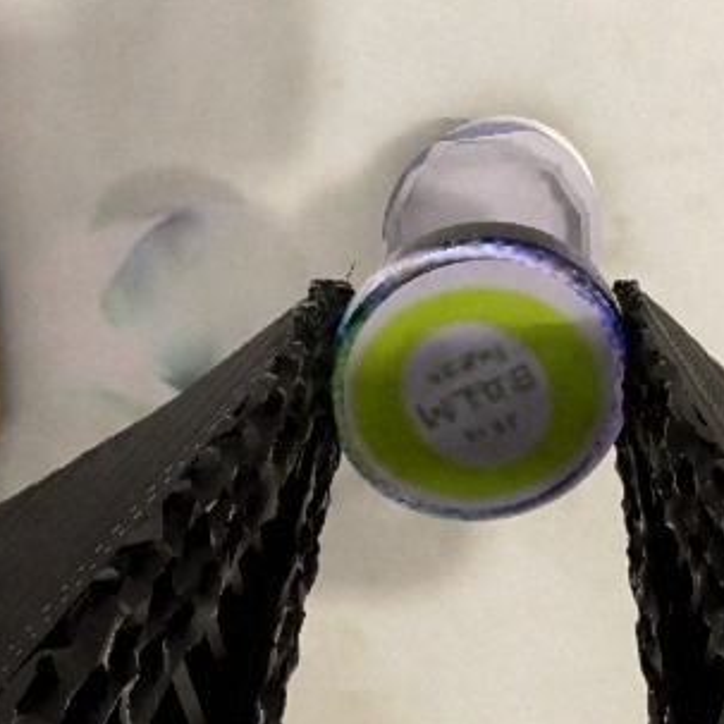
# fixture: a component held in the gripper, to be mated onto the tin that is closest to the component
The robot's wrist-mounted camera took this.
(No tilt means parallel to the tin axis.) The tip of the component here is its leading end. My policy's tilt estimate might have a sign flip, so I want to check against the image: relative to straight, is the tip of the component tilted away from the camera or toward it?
The tip is tilted toward the camera.
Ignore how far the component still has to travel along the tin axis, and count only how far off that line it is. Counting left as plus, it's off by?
-4 mm
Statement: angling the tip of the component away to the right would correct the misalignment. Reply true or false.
true
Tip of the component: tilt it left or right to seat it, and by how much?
Right by 7°
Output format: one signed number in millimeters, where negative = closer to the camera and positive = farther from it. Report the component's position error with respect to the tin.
10
